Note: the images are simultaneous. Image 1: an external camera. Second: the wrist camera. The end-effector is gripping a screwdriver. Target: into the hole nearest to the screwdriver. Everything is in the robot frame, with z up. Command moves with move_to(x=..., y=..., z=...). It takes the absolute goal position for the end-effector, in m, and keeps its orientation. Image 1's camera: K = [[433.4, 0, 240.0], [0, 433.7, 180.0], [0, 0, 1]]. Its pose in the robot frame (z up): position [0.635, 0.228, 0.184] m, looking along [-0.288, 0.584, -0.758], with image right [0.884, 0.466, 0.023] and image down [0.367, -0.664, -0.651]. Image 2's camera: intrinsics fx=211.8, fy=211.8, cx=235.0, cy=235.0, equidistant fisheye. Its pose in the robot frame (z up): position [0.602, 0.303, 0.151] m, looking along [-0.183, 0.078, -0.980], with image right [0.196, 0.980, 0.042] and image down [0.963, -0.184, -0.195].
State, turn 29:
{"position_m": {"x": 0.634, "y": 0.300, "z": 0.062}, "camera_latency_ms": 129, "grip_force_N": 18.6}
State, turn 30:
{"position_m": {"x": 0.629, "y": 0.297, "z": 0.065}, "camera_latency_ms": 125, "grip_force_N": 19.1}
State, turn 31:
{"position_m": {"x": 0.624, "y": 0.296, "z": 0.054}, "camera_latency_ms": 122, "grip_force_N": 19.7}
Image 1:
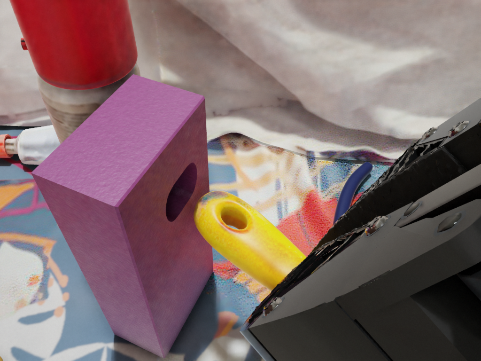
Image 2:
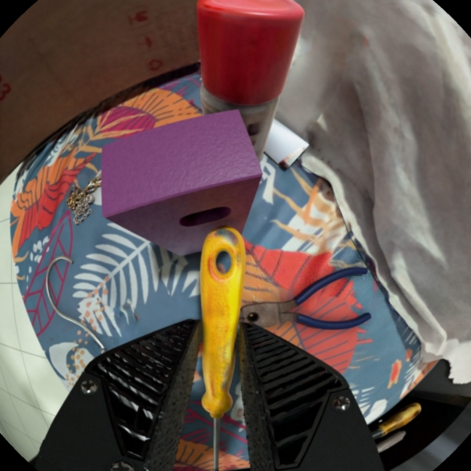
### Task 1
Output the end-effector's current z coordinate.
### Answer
0.054 m

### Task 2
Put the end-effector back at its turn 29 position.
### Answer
move_to(x=0.634, y=0.300, z=0.062)
